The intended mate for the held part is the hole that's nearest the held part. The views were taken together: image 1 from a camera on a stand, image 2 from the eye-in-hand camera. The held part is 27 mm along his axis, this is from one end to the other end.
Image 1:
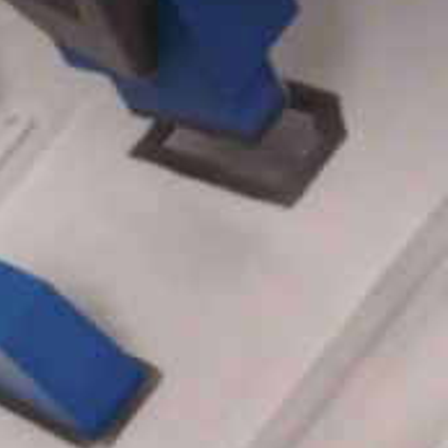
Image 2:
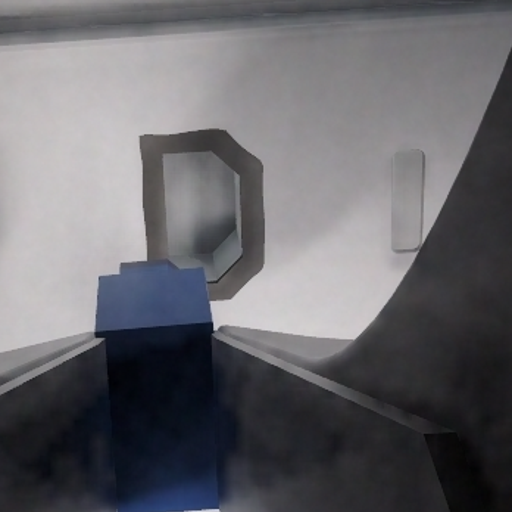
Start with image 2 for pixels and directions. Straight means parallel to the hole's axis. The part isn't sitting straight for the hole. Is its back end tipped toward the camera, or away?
Toward
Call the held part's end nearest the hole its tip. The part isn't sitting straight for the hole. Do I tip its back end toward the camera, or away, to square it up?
Away
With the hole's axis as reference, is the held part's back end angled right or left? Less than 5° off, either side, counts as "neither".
neither
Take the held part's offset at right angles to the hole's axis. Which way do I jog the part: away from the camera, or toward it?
toward
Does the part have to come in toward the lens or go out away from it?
in
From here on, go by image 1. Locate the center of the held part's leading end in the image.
[213, 102]
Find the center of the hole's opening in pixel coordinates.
[243, 131]
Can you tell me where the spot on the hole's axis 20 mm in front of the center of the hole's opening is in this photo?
[185, 21]
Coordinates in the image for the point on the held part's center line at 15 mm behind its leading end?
[160, 9]
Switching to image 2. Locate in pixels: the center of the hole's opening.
[203, 219]
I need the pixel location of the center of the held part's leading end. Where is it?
[158, 324]
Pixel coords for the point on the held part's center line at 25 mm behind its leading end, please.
[163, 415]
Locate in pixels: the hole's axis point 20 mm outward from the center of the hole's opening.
[211, 274]
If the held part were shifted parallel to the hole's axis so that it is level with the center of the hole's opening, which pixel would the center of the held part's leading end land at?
[157, 274]
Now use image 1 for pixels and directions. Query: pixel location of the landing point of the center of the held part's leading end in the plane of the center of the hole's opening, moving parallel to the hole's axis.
[262, 191]
